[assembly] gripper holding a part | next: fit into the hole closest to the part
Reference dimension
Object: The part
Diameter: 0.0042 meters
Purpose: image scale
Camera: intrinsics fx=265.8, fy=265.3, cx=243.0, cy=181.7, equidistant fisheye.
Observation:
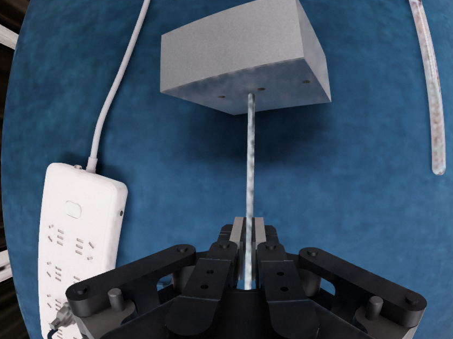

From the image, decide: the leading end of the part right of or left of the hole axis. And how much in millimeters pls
Left, 6 mm
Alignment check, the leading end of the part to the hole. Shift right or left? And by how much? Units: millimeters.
Right, 6 mm
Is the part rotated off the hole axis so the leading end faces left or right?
Right
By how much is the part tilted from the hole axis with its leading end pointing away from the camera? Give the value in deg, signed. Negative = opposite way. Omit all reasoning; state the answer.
4
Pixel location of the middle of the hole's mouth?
[261, 89]
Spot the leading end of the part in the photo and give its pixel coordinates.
[251, 93]
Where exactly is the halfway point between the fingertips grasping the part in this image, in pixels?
[248, 236]
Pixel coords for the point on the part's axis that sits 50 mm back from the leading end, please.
[250, 172]
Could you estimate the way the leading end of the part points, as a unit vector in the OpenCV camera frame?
[0.02, -1.00, 0.01]
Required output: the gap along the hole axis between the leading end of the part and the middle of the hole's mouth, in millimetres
2 mm
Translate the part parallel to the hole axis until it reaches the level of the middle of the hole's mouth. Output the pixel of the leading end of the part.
[251, 91]
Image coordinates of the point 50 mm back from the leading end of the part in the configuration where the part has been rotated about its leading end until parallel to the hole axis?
[256, 172]
